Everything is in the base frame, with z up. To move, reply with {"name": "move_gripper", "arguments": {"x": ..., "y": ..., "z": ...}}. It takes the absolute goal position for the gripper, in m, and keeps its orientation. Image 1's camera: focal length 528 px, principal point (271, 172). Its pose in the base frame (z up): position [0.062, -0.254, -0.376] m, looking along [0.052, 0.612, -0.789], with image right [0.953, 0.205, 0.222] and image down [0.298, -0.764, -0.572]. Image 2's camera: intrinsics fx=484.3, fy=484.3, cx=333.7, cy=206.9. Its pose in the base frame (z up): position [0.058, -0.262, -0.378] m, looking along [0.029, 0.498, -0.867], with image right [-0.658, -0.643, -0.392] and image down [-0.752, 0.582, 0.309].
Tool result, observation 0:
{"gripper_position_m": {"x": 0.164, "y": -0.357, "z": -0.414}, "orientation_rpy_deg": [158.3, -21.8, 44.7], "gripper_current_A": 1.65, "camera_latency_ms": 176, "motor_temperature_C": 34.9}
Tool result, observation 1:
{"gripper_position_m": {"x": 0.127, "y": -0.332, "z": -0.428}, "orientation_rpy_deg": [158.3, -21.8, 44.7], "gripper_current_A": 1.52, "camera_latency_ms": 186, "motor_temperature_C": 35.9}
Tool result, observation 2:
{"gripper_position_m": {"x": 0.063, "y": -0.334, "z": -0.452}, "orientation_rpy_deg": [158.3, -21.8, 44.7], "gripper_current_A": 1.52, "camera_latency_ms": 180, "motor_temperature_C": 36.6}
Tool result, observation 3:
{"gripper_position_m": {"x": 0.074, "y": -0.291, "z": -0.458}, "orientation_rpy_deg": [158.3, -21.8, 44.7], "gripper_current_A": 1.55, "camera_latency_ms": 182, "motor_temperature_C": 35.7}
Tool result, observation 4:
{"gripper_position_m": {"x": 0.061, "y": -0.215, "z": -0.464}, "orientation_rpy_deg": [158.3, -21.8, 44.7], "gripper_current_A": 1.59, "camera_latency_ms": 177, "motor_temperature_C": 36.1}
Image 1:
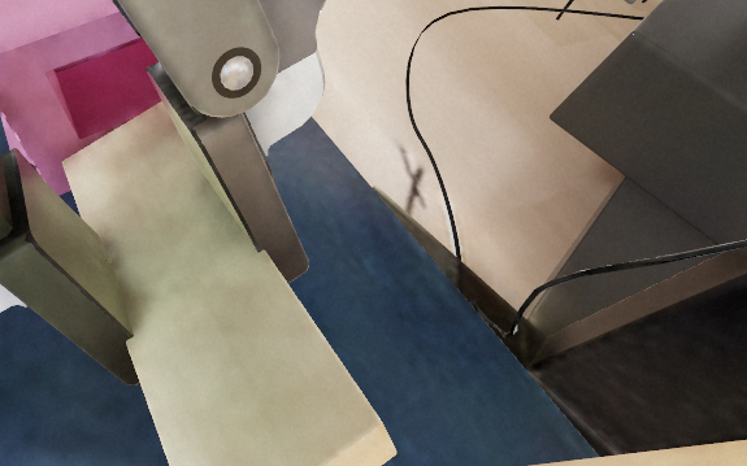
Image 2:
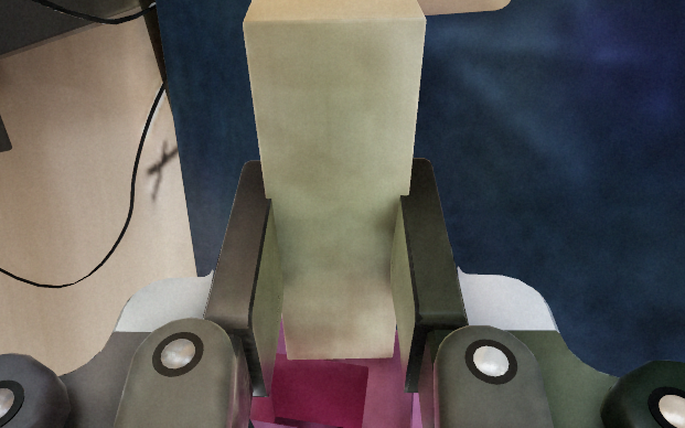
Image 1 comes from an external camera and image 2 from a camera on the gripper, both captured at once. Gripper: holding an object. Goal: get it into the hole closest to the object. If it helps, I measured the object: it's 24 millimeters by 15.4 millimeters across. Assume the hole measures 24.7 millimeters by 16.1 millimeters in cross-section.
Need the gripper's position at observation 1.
{"x": 0.127, "y": -0.332, "z": -0.428}
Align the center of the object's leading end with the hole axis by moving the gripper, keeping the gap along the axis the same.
{"name": "move_gripper", "arguments": {"x": 0.058, "y": -0.210, "z": -0.449}}
